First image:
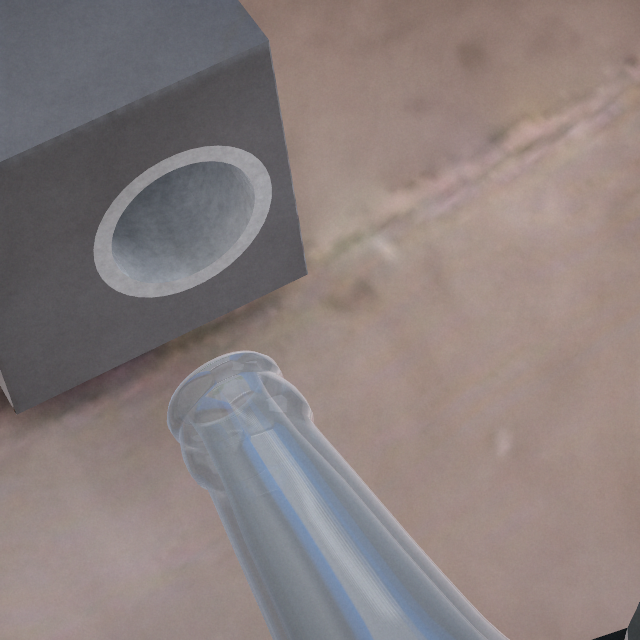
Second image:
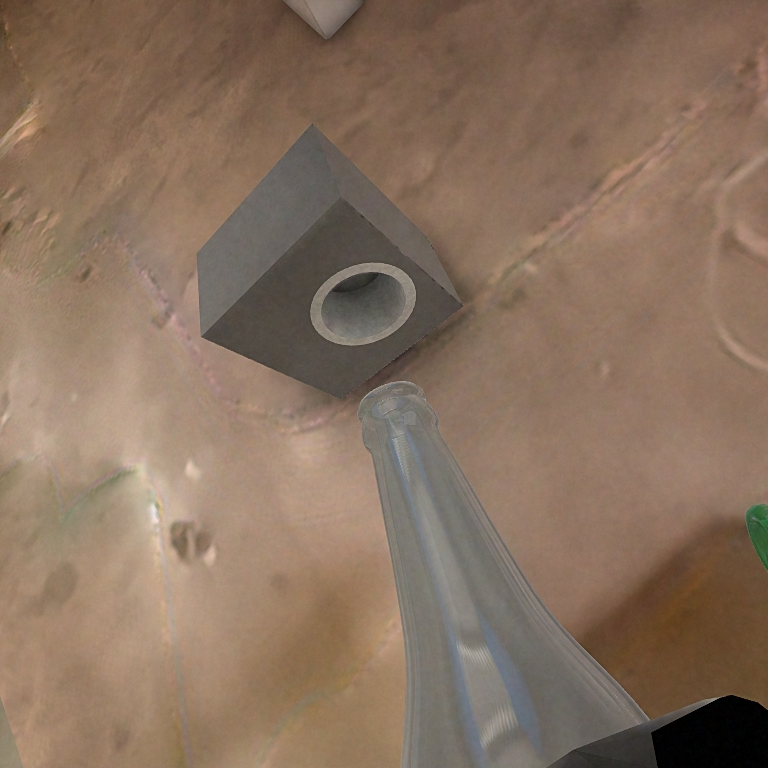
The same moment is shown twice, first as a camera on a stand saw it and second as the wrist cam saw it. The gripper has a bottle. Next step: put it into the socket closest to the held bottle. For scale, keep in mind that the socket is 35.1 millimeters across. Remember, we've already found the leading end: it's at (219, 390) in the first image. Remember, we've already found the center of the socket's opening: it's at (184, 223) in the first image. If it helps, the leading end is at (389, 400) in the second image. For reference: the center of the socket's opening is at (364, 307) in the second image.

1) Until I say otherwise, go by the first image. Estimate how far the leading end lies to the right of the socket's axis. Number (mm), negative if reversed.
-13.8
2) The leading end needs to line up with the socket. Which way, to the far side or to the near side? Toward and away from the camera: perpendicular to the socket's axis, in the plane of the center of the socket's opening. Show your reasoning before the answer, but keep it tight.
The first image: leading end at (219, 390), socket at (184, 223)
The second image: leading end at (389, 400), socket at (364, 307)
Let g be the gap along the axis, d the offset away from the first image's camera, and s the offset to the right in the first image
s ≈ -13.8 mm
In the first image it looks 34.1 mm out along the axis: 0.77 g + 0.63 d + 0.01 s = 34.1
In the second image it looks -2.9 mm across the axis (right is positive): 0.65 d + 0.76 s = -2.9
Solving: g = 34.9 mm, d = 11.7 mm
Answer: near side
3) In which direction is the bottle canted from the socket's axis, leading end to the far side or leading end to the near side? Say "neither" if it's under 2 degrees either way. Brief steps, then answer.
Leading end at (219, 390)
50 mm back along its center line: (328, 565)
If it were straight, that would be at (328, 558)
The difference has a component of 5.7 px to the far side
At about 2.46 px/mm, that's 5.7 / 2.46 = 2.3 mm
Its rear end leans asin(2.3 / 50) = 3° that way, so its leading end points to the near side
Answer: near side
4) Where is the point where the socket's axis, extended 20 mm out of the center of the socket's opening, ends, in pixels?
(224, 282)
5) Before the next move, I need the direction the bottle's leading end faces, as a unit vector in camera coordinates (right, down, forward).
[-0.47, -0.70, 0.54]
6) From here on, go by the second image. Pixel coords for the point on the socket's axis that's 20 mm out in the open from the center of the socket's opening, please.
(376, 342)
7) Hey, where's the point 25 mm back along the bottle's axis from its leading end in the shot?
(409, 456)
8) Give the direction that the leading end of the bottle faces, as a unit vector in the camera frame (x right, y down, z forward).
[-0.29, -0.78, 0.55]
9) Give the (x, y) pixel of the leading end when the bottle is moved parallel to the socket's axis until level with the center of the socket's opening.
(367, 337)
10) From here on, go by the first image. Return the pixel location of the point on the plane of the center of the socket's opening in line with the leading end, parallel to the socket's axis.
(150, 284)
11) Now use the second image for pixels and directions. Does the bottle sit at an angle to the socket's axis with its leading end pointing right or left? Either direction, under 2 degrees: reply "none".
none
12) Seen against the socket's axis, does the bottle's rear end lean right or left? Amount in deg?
1 degree right
